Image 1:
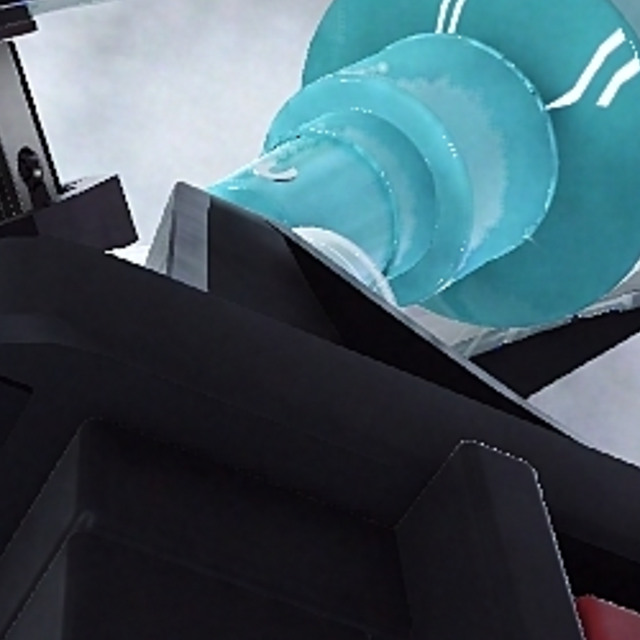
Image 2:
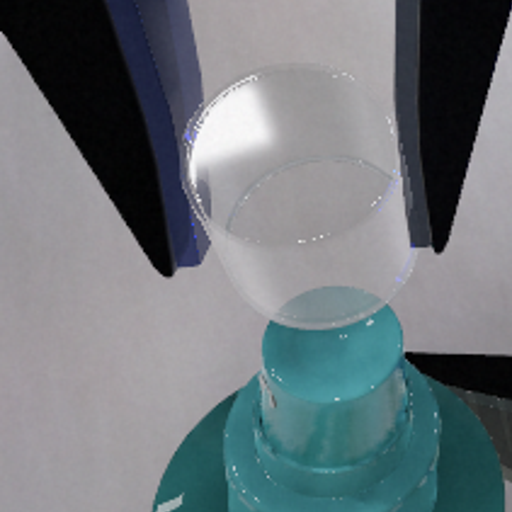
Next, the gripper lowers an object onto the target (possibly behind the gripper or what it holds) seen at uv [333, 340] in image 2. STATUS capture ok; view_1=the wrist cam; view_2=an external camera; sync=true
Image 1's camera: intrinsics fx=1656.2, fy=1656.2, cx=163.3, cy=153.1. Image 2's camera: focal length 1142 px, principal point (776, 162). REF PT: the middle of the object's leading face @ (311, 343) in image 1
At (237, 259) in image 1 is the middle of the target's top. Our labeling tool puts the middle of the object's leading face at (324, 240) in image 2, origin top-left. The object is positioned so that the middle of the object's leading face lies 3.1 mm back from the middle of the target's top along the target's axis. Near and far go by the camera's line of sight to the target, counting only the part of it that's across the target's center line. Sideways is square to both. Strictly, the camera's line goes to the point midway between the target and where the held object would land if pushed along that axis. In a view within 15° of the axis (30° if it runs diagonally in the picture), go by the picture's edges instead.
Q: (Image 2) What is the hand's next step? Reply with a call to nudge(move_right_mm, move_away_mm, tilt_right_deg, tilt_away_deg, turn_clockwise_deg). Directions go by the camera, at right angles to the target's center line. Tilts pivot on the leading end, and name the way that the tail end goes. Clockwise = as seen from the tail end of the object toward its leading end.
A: nudge(1.0, -11.0, 6, 14, 0)
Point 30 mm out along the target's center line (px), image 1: (23, 377)
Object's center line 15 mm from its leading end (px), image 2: (306, 190)
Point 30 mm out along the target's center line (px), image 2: (334, 175)
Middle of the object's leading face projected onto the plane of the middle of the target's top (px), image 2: (324, 255)
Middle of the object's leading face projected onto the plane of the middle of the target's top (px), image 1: (329, 331)
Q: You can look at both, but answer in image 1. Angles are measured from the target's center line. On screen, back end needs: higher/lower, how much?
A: Lower, 15°
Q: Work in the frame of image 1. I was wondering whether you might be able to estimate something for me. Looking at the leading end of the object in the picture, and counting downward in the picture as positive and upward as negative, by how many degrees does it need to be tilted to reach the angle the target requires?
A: -15°
